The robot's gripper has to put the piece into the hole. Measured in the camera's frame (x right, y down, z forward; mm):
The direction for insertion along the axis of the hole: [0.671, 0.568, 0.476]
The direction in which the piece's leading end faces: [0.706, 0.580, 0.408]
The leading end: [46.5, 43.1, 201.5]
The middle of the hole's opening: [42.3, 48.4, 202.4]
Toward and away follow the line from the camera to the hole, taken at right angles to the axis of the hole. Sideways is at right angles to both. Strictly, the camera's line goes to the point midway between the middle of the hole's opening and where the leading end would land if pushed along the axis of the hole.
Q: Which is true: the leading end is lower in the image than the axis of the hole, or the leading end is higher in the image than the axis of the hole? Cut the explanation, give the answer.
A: Higher
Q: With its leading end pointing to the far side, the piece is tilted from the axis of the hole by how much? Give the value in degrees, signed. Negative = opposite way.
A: -4
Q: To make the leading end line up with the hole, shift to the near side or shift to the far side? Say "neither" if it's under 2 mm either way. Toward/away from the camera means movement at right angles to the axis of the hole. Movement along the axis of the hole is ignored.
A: neither
